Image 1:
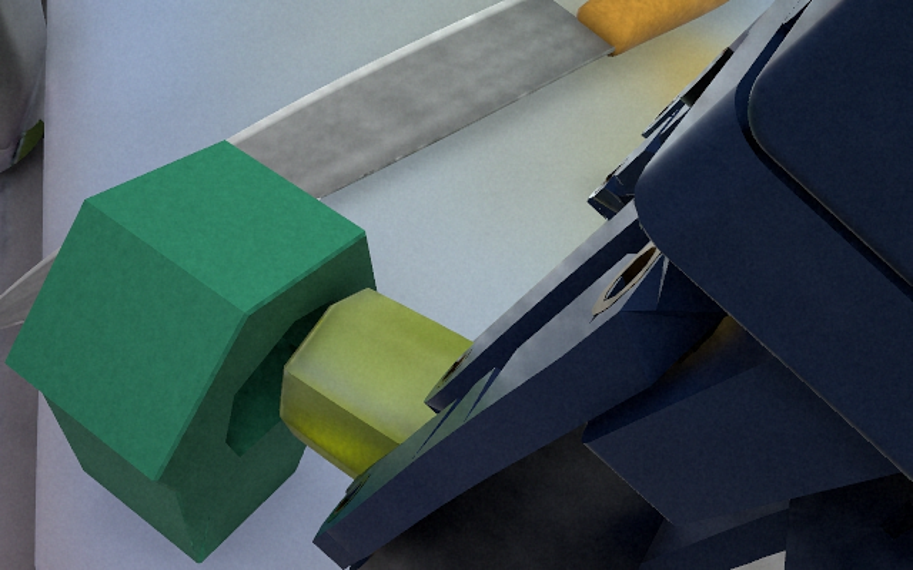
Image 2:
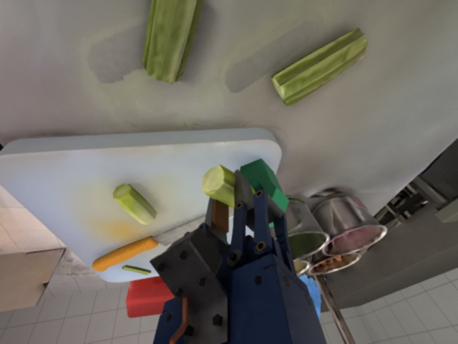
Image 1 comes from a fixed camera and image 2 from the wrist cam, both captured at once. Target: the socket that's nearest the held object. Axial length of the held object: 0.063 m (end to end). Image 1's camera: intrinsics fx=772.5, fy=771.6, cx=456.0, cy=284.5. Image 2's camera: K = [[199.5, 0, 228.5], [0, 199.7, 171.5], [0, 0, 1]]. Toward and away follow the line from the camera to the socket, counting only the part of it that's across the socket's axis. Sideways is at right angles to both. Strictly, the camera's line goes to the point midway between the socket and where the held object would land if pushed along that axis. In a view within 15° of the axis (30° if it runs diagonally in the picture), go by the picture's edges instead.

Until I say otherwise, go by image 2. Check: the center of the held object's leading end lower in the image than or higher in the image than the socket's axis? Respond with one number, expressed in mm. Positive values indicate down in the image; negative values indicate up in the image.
7.6
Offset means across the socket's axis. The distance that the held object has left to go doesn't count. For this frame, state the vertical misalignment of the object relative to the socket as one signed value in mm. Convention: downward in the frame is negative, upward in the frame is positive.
-7.6 mm
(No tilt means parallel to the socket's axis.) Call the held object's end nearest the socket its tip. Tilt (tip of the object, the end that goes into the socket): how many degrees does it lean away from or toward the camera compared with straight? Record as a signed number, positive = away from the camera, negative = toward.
6°
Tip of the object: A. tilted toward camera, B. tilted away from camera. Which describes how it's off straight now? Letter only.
B
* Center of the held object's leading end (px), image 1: (326, 356)
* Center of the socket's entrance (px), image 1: (286, 376)
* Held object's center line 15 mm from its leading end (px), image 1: (389, 395)
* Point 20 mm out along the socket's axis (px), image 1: (368, 435)
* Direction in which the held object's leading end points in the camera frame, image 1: [-0.83, -0.47, 0.31]
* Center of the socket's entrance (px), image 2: (251, 195)
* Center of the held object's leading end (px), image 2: (245, 199)
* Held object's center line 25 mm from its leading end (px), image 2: (234, 191)
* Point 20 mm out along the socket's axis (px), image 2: (242, 188)
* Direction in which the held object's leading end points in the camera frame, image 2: [0.56, 0.41, 0.72]
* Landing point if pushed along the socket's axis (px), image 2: (247, 200)
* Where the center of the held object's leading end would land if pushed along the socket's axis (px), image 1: (308, 343)
